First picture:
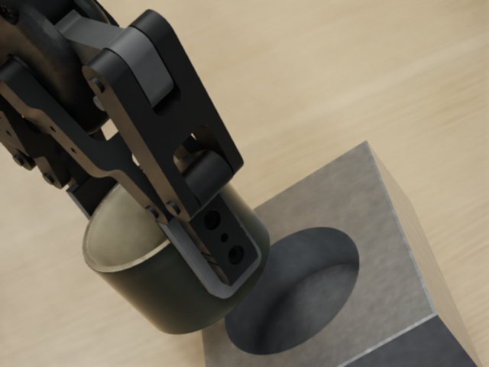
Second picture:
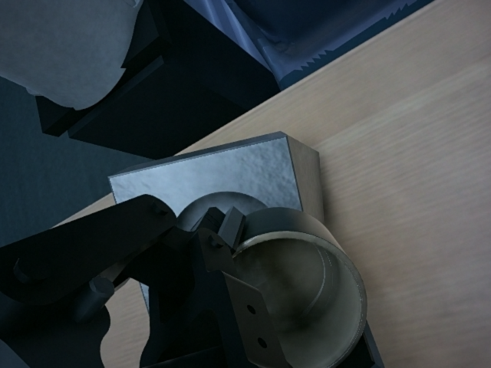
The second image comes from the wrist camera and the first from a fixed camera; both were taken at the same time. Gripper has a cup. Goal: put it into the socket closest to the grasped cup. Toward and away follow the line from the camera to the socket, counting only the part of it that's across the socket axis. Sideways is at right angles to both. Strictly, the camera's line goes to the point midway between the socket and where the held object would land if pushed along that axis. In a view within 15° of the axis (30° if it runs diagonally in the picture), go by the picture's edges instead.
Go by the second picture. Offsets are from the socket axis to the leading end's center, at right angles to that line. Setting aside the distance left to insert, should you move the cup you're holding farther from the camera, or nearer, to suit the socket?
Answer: Nearer
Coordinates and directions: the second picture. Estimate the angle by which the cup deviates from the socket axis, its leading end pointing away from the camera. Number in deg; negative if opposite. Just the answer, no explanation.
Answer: 0
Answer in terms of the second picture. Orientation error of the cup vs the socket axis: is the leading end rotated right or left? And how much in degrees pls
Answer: 0 degrees
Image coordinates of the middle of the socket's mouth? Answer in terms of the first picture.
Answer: (290, 288)
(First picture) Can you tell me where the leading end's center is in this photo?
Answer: (208, 273)
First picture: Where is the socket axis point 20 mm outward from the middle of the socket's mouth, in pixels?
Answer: (260, 255)
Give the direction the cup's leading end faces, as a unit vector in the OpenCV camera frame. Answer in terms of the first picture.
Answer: [0.55, 0.65, 0.53]
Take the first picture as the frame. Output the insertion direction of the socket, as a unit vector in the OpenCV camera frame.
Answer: [0.55, 0.65, 0.52]
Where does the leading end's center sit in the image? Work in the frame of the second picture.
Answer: (277, 267)
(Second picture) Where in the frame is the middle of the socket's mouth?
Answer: (227, 249)
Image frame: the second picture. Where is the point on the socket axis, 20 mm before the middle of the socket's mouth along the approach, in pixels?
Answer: (225, 265)
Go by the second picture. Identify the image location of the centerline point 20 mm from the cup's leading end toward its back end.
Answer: (280, 287)
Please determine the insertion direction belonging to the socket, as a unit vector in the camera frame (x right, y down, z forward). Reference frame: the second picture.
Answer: [0.01, -0.18, 0.98]
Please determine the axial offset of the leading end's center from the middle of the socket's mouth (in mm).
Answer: 20.3
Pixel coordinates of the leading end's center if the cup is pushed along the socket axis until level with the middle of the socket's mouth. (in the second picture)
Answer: (274, 252)
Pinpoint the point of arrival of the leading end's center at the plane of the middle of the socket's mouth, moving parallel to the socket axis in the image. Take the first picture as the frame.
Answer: (238, 306)
